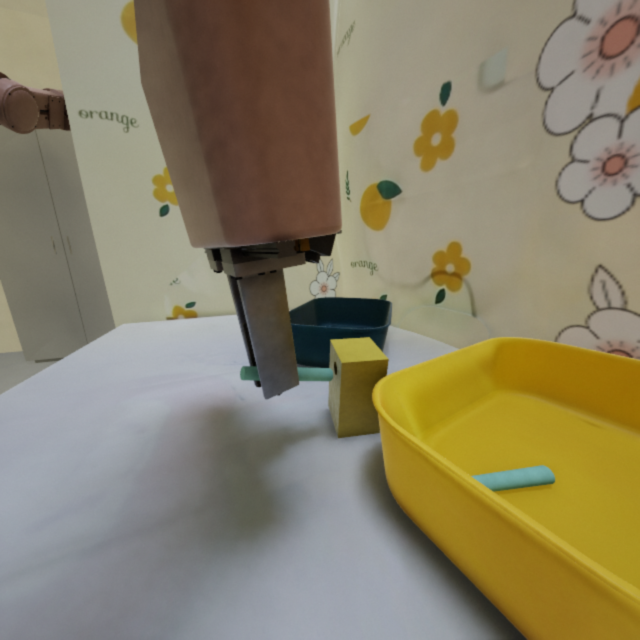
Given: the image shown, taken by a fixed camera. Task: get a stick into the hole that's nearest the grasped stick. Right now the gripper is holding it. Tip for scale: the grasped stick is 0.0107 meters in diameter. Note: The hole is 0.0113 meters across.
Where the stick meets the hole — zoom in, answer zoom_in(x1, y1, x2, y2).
zoom_in(270, 310, 370, 410)
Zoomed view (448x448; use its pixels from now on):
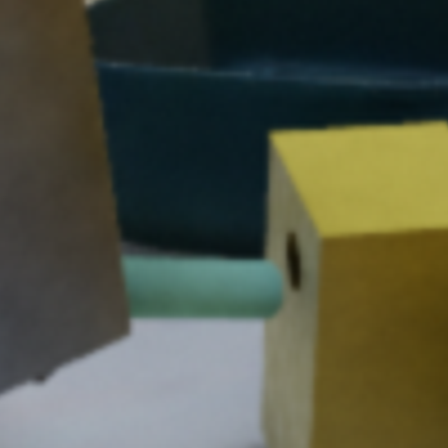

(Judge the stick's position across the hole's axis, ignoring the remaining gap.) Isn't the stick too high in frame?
No

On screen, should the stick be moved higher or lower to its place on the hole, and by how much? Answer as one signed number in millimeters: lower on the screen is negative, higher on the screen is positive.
+5 mm

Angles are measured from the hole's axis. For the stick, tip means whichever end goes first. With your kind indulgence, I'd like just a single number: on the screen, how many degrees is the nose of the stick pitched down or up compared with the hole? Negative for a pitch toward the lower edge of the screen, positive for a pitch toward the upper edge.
-5°

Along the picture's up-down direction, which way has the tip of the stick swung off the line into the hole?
Downward

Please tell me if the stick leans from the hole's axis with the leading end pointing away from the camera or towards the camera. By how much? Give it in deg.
27° away

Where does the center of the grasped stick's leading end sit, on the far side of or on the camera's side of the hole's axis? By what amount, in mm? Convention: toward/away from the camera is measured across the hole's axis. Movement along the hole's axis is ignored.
Unclear from this view: probably between 4 mm to the camera's side and 13 mm to the far side. I'd look again from closer, or from another side.
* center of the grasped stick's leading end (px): (267, 290)
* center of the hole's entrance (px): (293, 261)
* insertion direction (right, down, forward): [0.99, -0.05, 0.17]
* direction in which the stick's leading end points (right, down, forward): [0.81, 0.14, 0.57]
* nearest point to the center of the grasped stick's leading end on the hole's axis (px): (263, 263)
